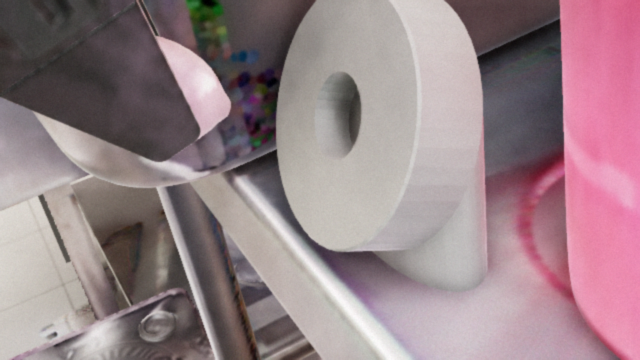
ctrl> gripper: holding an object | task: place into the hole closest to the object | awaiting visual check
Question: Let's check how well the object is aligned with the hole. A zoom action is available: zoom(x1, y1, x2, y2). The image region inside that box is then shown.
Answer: zoom(160, 0, 410, 250)
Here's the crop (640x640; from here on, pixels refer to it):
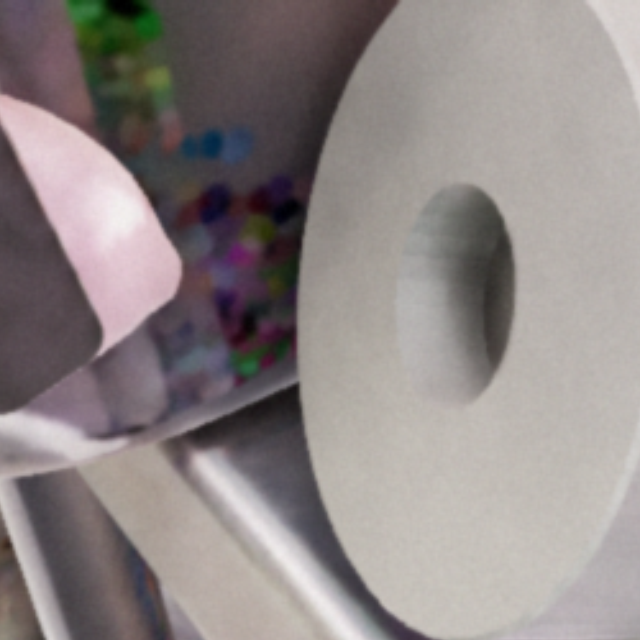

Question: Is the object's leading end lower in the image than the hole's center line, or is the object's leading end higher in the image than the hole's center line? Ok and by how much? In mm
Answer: 0.0 mm

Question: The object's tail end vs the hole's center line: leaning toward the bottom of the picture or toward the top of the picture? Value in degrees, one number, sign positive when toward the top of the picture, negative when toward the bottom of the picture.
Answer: 6.5

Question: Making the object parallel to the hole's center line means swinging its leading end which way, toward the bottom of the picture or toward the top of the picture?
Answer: Up

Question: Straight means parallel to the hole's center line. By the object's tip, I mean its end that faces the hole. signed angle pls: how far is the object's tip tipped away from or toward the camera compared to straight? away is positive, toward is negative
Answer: +3.0°

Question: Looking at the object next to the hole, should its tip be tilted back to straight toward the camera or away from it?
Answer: Its tip should be tilted back toward the camera.
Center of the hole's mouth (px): [452, 297]
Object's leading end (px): [174, 277]
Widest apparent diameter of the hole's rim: 229 px
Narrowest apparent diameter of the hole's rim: 119 px
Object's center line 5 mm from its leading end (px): [122, 267]
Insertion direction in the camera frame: [0.86, 0.02, 0.51]
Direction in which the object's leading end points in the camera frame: [0.82, 0.13, 0.56]
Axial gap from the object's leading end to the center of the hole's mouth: 27.8 mm
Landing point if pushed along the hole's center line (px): [450, 297]
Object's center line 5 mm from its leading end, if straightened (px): [120, 273]
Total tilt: 7.2 degrees
